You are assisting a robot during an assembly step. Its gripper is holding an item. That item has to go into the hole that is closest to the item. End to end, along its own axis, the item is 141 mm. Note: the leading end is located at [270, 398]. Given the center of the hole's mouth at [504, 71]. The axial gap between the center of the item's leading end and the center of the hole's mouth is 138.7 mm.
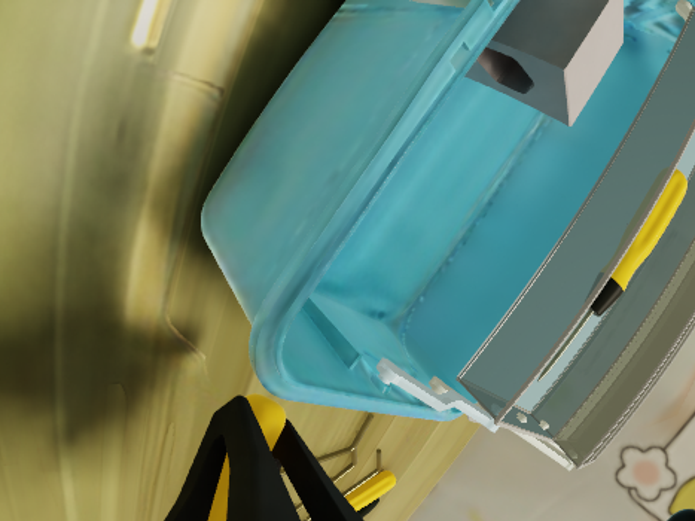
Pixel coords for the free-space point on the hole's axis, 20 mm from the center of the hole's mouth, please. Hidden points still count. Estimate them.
[475, 112]

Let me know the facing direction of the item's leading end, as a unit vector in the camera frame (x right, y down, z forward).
[0.46, -0.88, 0.13]

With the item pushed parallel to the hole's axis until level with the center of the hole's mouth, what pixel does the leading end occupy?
[509, 59]

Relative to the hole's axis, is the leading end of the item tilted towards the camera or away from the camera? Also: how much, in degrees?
Away, 26°

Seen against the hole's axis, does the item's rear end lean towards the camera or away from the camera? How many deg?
Towards, 26°

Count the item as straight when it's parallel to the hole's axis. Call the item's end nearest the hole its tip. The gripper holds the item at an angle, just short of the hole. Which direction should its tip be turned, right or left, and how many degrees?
Right, 8 degrees

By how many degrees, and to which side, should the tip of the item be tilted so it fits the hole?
8° to the right

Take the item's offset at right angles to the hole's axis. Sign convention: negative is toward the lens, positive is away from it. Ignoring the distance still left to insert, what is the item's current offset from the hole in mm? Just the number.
-9

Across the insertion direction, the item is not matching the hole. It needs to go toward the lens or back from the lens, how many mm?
Back from the lens, 9 mm.
